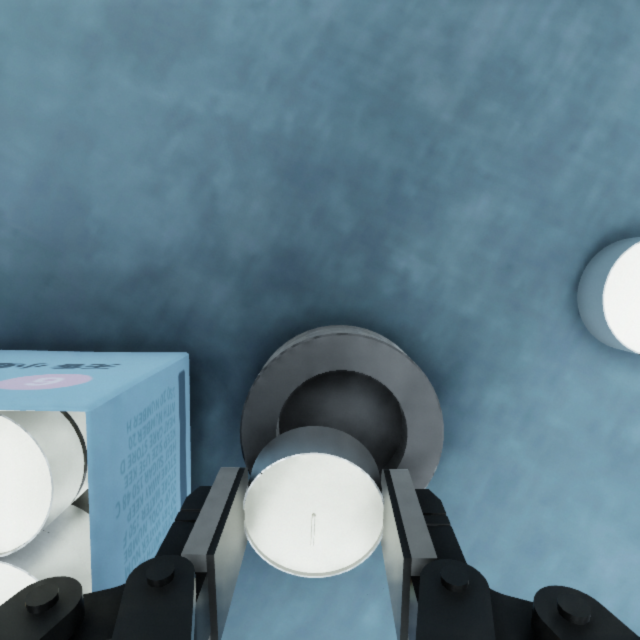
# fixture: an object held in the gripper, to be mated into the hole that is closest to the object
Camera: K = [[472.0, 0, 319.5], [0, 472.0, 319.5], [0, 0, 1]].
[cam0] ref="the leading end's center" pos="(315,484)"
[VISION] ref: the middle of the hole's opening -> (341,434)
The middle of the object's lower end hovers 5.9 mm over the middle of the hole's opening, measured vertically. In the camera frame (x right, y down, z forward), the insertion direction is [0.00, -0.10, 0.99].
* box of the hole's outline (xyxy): [276, 370, 407, 497]
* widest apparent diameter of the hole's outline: 131 px
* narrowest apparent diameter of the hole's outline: 127 px
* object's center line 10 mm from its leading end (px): (314,505)
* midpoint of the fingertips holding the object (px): (313,511)
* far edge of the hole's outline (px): (343,497)
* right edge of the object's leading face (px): (380,482)
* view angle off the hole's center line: 20°
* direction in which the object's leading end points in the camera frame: [0.02, -0.25, 0.97]
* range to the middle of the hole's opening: 14.7 cm
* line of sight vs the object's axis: 34°
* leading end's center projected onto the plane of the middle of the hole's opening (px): (315,475)
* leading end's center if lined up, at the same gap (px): (342,441)

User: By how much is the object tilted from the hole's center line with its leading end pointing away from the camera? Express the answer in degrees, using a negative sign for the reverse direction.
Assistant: -9

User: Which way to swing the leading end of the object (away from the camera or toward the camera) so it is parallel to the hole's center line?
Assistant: away

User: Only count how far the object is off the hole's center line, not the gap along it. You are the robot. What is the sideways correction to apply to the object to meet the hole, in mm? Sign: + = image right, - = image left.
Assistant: +8.4 mm

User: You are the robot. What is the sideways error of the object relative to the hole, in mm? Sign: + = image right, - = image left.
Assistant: -8.4 mm

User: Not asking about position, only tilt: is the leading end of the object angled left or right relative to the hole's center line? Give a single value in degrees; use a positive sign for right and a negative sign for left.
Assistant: 1

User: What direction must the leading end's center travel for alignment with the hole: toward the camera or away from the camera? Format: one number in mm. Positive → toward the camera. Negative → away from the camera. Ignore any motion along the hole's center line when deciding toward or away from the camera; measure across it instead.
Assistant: 12.5

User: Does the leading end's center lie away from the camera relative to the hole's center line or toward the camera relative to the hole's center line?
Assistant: away
